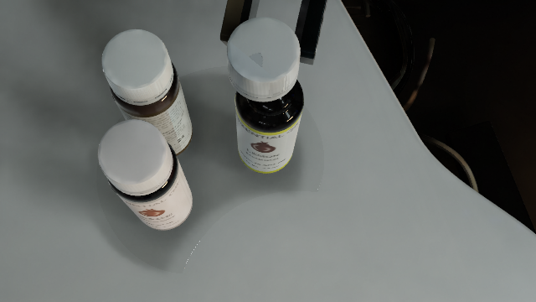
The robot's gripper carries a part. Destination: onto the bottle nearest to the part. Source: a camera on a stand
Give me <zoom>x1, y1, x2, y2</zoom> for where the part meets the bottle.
<zoom>220, 0, 360, 140</zoom>
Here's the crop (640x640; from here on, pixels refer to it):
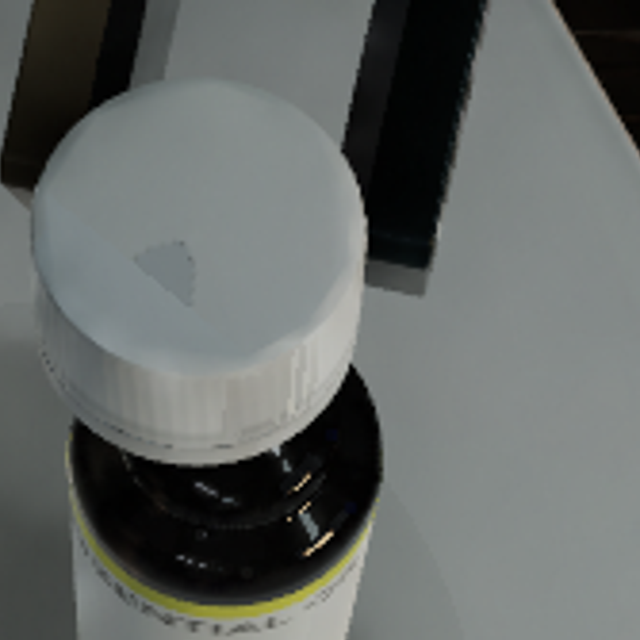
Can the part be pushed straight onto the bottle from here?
No. Move the part 2.7 mm right. Then push it straight on.
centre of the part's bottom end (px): (196, 317)
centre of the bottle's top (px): (230, 401)
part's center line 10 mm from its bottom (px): (197, 249)
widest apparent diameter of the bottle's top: 224 px
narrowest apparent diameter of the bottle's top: 208 px
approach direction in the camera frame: [-0.03, 0.28, 0.96]
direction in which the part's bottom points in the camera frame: [-0.02, 0.31, 0.95]
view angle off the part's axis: 25 degrees
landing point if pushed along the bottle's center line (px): (192, 400)
